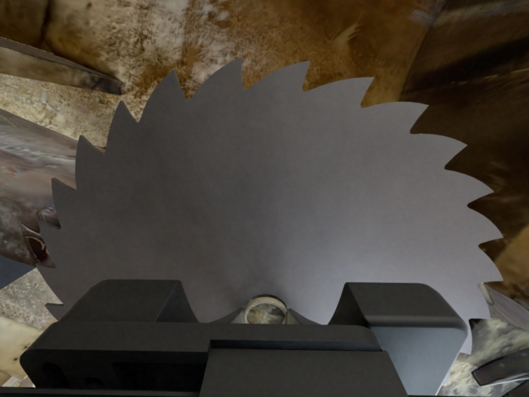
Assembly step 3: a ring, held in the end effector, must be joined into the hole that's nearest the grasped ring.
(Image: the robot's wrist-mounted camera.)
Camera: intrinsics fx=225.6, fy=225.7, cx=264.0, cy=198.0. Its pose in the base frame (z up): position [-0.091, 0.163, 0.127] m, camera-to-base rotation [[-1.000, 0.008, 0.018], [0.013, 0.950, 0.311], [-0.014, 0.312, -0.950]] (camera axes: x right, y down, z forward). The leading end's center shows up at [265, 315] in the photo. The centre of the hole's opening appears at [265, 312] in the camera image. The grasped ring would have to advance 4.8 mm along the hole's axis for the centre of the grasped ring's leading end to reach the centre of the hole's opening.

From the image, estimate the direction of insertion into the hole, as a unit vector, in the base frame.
[0.00, 0.00, -1.00]

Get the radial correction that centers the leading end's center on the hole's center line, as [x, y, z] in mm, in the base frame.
[0.1, 2.0, 0.0]

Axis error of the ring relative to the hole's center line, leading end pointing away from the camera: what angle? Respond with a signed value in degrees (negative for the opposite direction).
0.4
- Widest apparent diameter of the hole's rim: 44 px
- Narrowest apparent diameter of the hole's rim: 35 px
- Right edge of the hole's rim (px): [287, 312]
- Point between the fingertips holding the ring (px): [264, 313]
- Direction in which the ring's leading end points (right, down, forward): [0.02, -0.31, 0.95]
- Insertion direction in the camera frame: [0.01, -0.31, 0.95]
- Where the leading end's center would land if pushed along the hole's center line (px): [265, 309]
